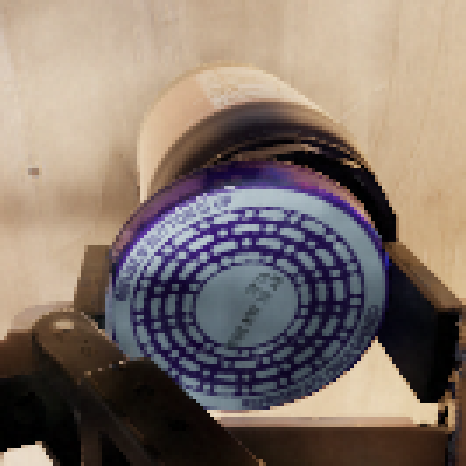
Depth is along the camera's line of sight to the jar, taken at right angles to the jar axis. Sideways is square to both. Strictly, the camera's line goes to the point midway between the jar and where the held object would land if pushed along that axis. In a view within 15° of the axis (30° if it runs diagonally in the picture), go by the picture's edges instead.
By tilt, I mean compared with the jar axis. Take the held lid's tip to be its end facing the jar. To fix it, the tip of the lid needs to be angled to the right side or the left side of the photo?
It needs to be angled to the left side.

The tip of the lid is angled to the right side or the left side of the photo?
It is angled to the right side.

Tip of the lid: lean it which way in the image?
Left

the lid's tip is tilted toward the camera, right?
yes

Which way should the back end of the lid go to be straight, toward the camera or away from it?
Toward the camera, by 7°.

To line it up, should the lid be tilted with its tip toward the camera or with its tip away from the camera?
Tilt it 7° with its tip away from the camera.

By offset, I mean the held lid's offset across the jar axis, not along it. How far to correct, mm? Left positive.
-12.2 mm

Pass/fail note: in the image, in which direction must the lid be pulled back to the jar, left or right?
Right
